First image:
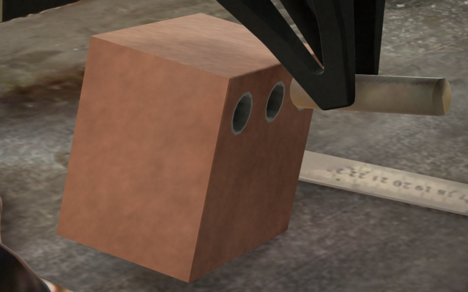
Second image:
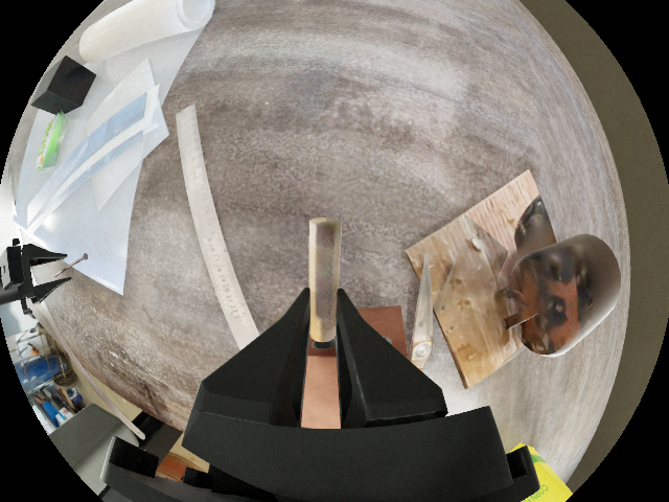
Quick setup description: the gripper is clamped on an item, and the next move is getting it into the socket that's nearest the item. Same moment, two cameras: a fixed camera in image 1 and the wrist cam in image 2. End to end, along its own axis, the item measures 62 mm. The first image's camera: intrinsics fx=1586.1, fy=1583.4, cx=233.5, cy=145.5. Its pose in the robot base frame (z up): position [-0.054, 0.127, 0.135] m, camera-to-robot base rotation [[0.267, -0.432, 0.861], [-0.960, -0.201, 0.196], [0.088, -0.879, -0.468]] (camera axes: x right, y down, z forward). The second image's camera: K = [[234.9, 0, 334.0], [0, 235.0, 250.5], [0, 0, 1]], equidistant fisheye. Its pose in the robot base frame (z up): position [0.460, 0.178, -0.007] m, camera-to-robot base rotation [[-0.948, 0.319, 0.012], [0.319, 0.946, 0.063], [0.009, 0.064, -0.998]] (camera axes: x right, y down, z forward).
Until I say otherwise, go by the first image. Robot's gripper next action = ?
Tilt the item's tail end 11° down in the image and 16° away from the camera, pivoting on its leading end. Shift the item 7 mm down in the image and 4 mm away from the camera. Then slide it straight in.
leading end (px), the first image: (300, 89)
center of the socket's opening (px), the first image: (275, 101)
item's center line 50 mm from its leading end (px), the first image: (413, 95)
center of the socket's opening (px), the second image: (325, 343)
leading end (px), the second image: (322, 333)
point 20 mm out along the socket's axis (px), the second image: (321, 311)
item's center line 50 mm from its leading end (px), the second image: (324, 247)
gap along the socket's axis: 10 mm
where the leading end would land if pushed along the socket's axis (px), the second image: (324, 349)
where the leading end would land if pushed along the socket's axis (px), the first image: (277, 82)
